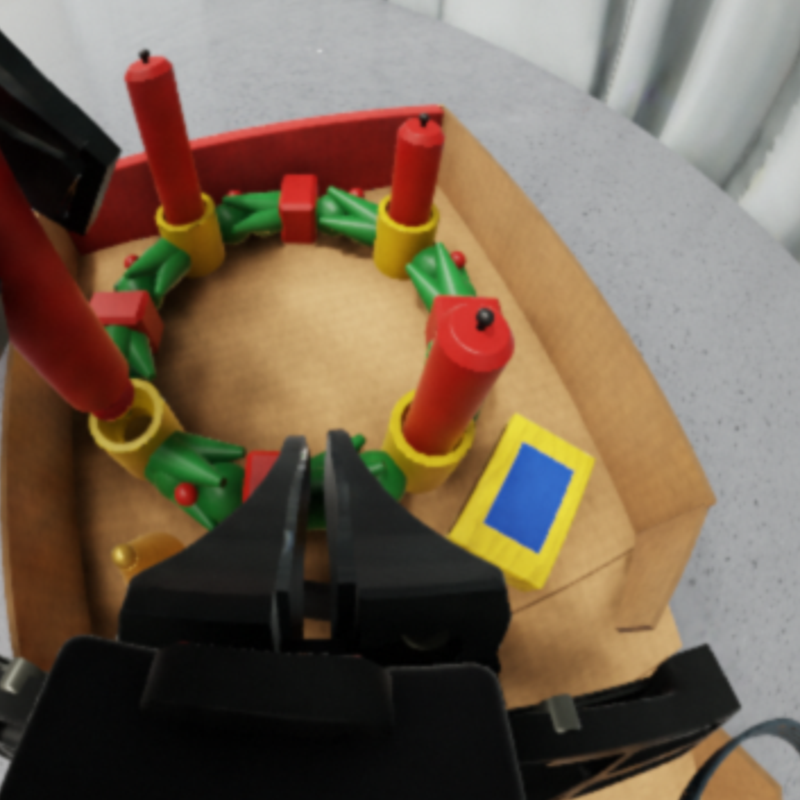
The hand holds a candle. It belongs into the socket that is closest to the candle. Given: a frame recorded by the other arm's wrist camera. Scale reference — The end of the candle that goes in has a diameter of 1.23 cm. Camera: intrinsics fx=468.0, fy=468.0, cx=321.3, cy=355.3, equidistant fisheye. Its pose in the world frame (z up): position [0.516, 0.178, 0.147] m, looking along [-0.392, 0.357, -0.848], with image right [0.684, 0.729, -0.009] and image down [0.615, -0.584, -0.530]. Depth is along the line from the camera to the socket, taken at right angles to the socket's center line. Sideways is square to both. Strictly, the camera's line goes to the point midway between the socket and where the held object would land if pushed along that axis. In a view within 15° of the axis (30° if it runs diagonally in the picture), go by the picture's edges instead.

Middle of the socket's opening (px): [125, 414]
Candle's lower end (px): [113, 399]
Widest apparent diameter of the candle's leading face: 50 px
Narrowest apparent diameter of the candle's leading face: 41 px
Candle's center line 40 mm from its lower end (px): [28, 294]
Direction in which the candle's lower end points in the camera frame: [0.01, 0.51, 0.86]
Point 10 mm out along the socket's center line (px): [112, 398]
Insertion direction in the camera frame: [0.01, 0.53, 0.85]

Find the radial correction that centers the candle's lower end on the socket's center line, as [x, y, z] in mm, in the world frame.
[-11.4, -1.0, 0.0]

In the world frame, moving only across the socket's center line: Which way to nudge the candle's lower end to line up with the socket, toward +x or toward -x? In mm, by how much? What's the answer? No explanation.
-x, 11.4 mm

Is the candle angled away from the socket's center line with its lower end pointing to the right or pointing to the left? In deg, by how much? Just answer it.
Right, 1°

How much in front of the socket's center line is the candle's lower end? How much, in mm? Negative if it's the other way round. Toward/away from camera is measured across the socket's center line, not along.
+11.4

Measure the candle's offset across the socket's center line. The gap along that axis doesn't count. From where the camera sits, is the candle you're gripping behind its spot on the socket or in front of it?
In front
